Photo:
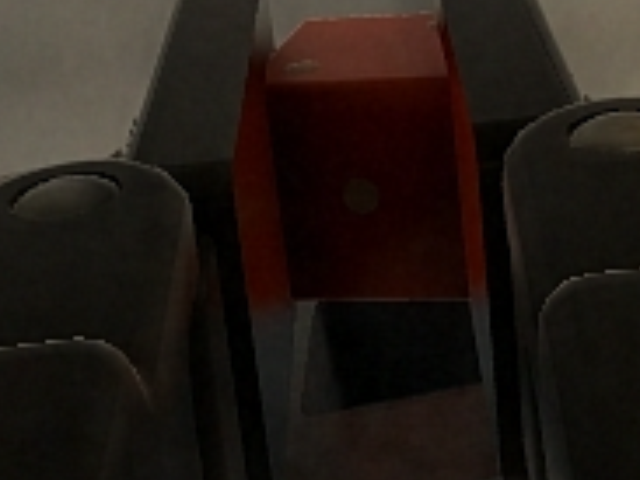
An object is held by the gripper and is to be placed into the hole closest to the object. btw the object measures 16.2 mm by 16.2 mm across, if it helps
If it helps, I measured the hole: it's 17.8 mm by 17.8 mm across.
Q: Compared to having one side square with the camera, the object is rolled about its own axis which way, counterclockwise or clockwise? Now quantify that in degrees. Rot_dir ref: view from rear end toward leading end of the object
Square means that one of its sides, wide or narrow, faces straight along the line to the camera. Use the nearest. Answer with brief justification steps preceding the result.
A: Across its leading end, its midline runs from [297, 256] to [508, 253]
Square to the camera, that would run from [293, 269] to [509, 240]
So it's rolled about 16° clockwise
Answer: 16° clockwise
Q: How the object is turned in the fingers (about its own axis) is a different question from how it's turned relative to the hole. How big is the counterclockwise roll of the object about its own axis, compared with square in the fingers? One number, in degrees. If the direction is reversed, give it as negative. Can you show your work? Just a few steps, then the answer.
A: Across its leading end, its midline runs from [297, 256] to [508, 253]
Square in the fingers, that would run from [293, 268] to [509, 241]
So it's rolled about 15° clockwise
Answer: -15
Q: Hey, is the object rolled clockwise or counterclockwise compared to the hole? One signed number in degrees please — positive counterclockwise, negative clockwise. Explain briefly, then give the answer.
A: Across its leading end, its midline runs from [297, 256] to [508, 253]
Matched to the hole, that would run from [293, 265] to [510, 243]
So it's rolled about 12° clockwise
Answer: -12
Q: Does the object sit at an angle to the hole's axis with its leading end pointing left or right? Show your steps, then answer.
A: Leading end at [401, 254]
10 mm back along its center line: [384, 126]
If it were straight, that would be at [370, 129]
The difference has a component of 14.3 px right
At about 13.87 px/mm, that's 14.3 / 13.87 = 1.0 mm
Its rear end leans asin(1.0 / 10) = 6° that way, so its leading end points left
Answer: Left
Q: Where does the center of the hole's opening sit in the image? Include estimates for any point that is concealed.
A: [423, 332]
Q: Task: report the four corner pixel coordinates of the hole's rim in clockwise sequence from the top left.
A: [314, 299], [534, 255], [549, 371], [297, 420]
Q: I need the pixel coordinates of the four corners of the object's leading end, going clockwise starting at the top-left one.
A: [325, 211], [525, 207], [489, 305], [265, 306]
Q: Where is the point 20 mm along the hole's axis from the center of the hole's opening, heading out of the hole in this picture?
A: [362, 82]
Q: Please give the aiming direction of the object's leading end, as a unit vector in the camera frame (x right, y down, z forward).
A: [0.12, 0.97, 0.19]
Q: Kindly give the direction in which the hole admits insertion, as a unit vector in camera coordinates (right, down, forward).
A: [0.22, 0.95, 0.20]
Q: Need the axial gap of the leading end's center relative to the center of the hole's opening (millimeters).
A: 6.4
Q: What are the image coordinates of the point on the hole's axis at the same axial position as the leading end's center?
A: [404, 253]
